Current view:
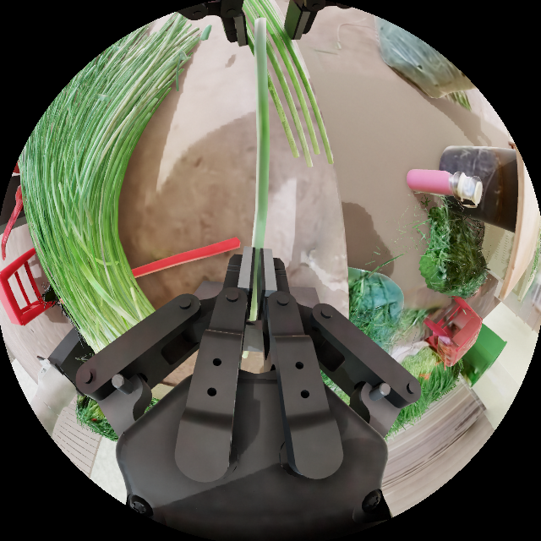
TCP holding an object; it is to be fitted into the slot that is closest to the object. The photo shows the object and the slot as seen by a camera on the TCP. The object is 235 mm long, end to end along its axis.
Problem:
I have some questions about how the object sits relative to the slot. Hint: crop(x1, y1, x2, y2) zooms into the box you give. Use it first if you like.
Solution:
crop(200, 270, 300, 370)
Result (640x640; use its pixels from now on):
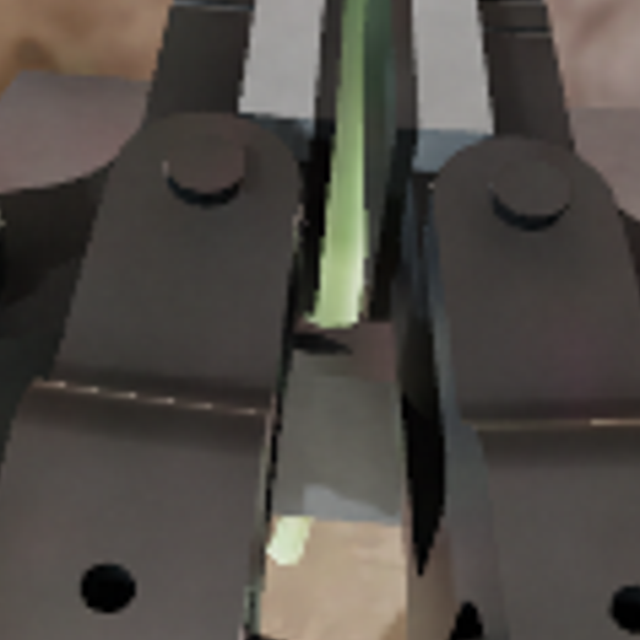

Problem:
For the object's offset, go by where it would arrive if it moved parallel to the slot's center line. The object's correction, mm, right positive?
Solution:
-2 mm

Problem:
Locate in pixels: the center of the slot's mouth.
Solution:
(308, 341)

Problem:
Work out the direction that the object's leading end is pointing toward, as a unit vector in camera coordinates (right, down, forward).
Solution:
[-0.02, 0.92, 0.40]

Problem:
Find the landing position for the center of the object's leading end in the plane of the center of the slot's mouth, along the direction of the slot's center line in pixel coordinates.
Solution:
(327, 339)
